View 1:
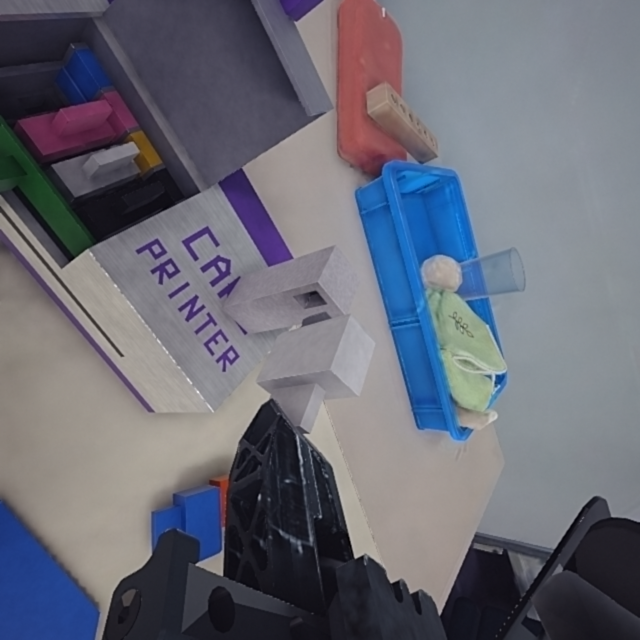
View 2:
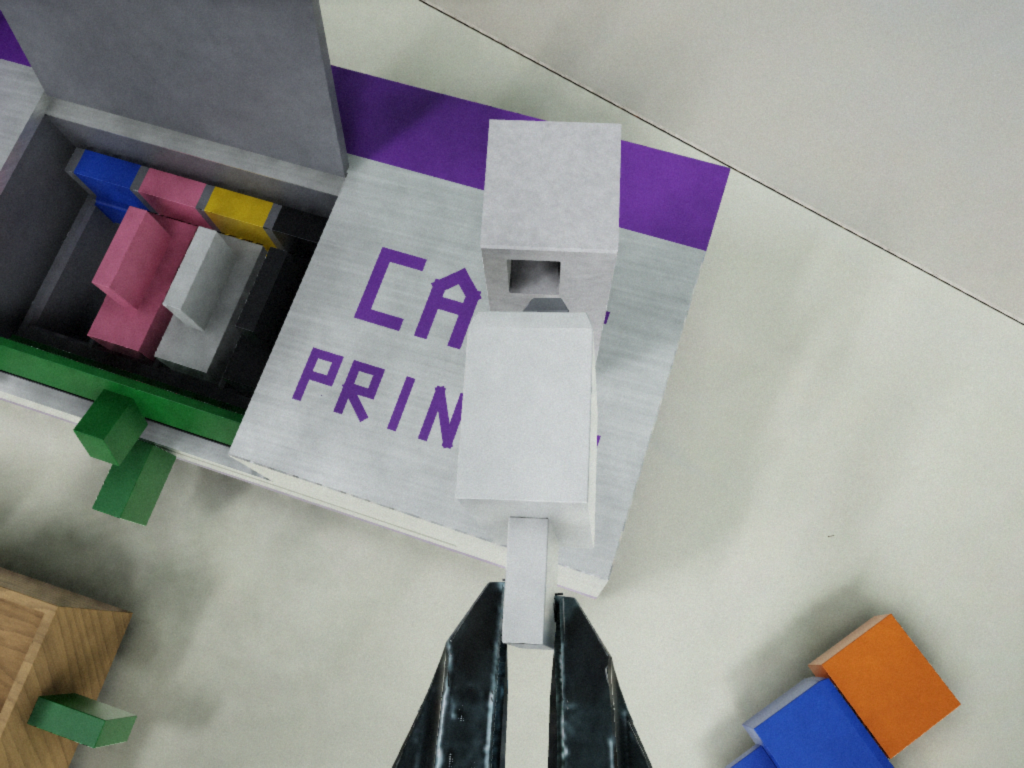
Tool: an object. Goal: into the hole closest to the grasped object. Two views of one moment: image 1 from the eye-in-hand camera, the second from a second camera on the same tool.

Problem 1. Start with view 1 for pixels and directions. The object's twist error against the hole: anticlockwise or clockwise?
The twist error is anticlockwise.
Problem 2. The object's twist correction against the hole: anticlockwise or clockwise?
The twist correction is clockwise.
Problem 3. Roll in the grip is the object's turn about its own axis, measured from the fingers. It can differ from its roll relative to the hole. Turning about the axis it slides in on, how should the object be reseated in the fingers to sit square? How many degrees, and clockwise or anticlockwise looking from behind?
5 degrees clockwise
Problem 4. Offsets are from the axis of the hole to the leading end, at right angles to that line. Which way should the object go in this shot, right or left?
It should go left.
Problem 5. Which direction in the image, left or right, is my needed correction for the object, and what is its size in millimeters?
Left, 8 mm
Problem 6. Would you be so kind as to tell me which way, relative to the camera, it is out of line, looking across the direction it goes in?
Toward the camera
